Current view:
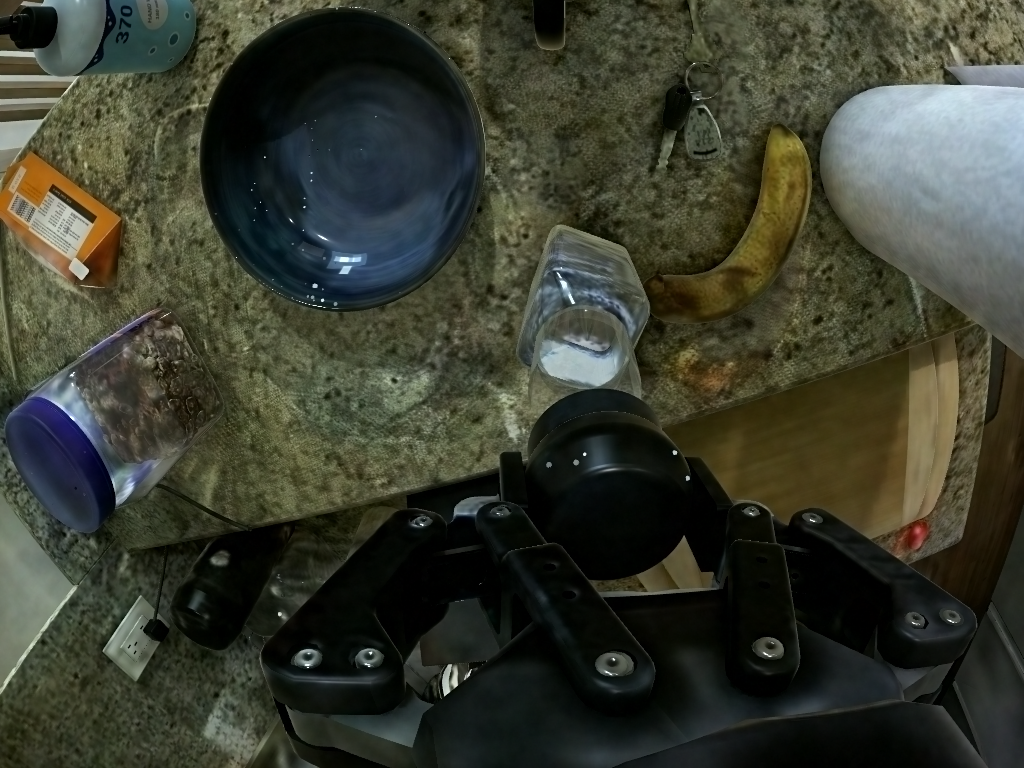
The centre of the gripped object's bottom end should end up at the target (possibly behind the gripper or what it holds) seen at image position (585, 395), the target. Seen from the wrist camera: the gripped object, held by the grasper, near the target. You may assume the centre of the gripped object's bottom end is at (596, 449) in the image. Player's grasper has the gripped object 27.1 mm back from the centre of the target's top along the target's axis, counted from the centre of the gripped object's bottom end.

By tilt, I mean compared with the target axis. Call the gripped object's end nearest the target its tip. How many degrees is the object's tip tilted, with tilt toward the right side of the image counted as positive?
-5°
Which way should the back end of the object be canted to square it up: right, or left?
It should be canted left.
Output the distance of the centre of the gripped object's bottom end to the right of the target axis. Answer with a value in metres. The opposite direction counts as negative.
0.0031
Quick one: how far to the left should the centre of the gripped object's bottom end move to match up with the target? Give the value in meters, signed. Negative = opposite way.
0.0031
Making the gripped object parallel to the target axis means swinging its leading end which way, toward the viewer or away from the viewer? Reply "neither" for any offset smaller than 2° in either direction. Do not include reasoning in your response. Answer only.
neither
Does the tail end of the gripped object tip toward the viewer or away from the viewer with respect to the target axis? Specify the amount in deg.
1° toward
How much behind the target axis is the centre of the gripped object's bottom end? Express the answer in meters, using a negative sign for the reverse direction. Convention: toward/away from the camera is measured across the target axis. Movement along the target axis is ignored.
0.0064
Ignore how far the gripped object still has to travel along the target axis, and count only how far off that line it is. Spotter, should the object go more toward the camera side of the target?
Yes
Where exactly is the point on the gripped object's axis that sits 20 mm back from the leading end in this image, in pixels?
(603, 484)
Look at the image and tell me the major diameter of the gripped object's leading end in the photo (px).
137
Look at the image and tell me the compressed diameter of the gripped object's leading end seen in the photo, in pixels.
112
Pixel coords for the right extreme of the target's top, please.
(640, 392)
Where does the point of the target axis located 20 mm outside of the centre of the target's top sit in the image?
(586, 423)
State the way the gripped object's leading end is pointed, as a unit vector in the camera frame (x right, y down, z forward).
[0.01, -0.45, 0.89]
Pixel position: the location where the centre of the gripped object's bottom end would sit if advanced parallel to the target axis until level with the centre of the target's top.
(593, 408)
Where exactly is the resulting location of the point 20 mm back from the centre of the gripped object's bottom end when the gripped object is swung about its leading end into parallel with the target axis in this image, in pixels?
(597, 485)
